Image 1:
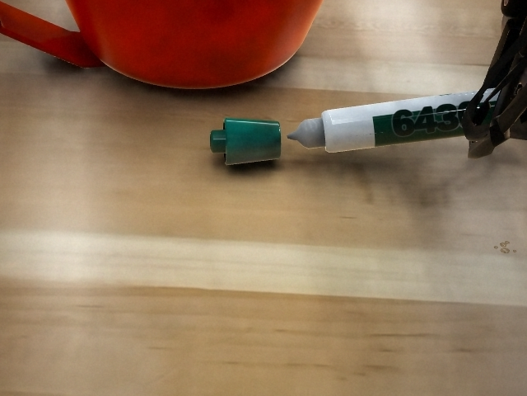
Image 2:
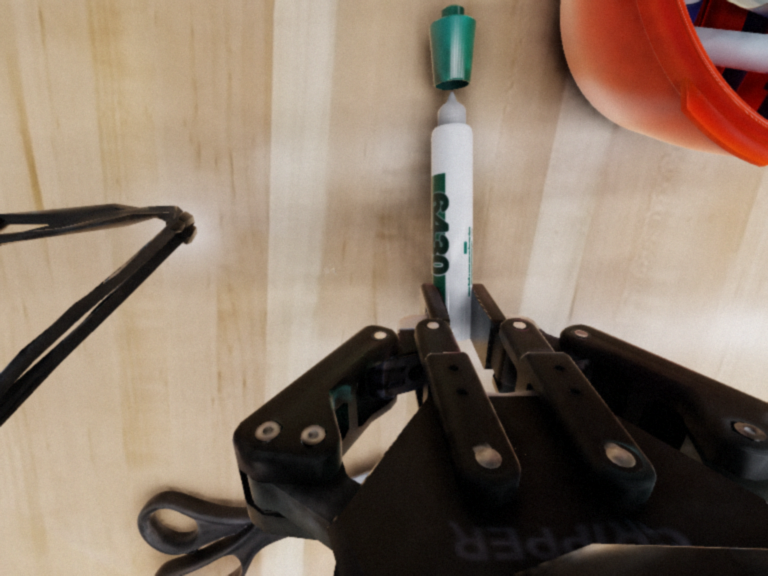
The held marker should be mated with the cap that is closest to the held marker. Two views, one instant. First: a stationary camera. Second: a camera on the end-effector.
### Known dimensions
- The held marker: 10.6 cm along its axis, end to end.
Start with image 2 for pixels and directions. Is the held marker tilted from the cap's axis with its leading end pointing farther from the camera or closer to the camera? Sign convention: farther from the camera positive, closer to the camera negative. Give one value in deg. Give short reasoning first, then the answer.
If it were straight, the held marker would be seen about 76° from end-on
It's seen about 68° from end-on
Its rear end leans 76 - 68 = 8° closer to the camera, so its leading end points farther from the camera
Answer: 8
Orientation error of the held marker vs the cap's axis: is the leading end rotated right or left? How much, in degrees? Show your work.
Leading end at (451, 92)
50 mm back along its center line: (451, 212)
If it were straight, that would be at (451, 212)
The difference has a component of 0.8 px right
At about 2.27 px/mm, that's 0.8 / 2.27 = 0.4 mm
Its rear end leans asin(0.4 / 50) = 0° that way
Answer: 0 deg
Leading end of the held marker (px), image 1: (287, 136)
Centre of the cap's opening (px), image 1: (279, 139)
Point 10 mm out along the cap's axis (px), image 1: (303, 139)
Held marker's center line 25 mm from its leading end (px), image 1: (348, 129)
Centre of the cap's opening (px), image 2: (452, 85)
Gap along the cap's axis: 3.2 mm
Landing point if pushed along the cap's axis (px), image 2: (451, 84)
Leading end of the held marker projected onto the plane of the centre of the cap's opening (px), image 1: (279, 137)
